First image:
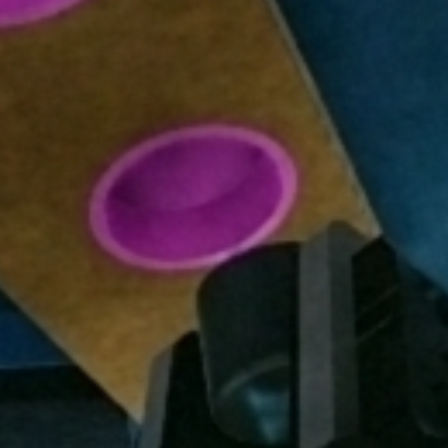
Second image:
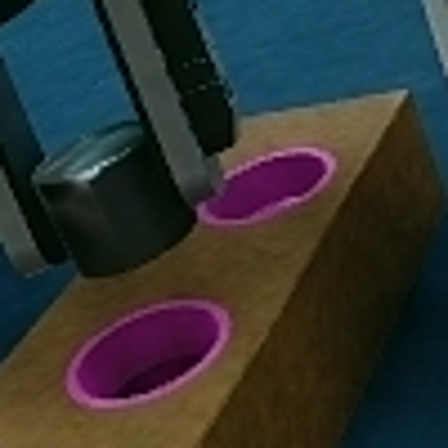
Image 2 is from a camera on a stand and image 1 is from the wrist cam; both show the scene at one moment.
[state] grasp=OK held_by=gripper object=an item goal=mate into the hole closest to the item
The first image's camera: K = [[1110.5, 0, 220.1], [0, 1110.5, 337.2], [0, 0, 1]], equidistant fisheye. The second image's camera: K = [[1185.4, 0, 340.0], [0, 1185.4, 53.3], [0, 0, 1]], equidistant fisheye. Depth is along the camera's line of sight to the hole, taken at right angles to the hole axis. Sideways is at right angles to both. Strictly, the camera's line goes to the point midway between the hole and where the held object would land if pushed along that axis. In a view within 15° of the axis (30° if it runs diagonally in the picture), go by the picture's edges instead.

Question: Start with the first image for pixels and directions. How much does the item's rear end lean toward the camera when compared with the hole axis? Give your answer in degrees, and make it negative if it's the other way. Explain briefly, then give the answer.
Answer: Leading end at (275, 293)
10 mm back along its center line: (287, 353)
If it were straight, that would be at (293, 352)
The difference has a component of 0.7 px toward the camera
At about 3.98 px/mm, that's 0.7 / 3.98 = 0.2 mm
Its rear end leans asin(0.2 / 10) = 1° that way, so its leading end points away from the camera
Final answer: 1

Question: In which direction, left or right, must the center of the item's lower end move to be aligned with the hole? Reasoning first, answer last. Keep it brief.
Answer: Leading end at (275, 293), hole at (194, 202)
Gap along the axis ≈ 21.7 mm
Pushed straight in, it lands at (240, 178)
Its miss has a component of 50.6 px right
Scale that way ≈ 6.69 px/mm
Offset = 50.6 / 6.69 = 7.6 mm
Final answer: Left

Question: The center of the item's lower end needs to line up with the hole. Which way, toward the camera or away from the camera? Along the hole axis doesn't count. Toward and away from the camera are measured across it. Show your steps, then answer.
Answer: The first image: leading end at (275, 293), hole at (194, 202)
The second image: leading end at (137, 242), hole at (146, 351)
Let g be the gap along the axis, d the offset away from the first image's camera, and s the offset to the right in the first image
s ≈ 7.6 mm
In the first image it looks 14.9 mm out along the axis: 0.76 g + 0.65 d - 0.02 s = 14.9
In the second image it looks 17.0 mm out along the axis: 0.88 g - 0.3 d - 0.37 s = 17.0
Solving: g = 21.7 mm, d = -2.3 mm
Final answer: Away

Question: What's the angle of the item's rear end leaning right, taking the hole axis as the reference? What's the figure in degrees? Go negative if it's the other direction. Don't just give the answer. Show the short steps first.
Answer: Leading end at (275, 293)
10 mm back along its center line: (287, 353)
If it were straight, that would be at (293, 352)
The difference has a component of 6.3 px left
At about 7.57 px/mm, that's 6.3 / 7.57 = 0.8 mm
Its rear end leans asin(0.8 / 10) = 5° that way, so its leading end points right
Final answer: -5
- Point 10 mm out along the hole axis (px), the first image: (207, 252)
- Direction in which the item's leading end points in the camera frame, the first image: [-0.13, -0.82, 0.56]
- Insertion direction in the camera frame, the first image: [-0.21, -0.81, 0.55]
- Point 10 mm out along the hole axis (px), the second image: (124, 305)
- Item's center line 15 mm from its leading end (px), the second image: (98, 165)
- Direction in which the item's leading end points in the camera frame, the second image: [0.38, 0.89, 0.26]
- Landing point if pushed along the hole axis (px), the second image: (185, 346)

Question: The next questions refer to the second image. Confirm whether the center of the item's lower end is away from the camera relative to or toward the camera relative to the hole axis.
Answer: Toward
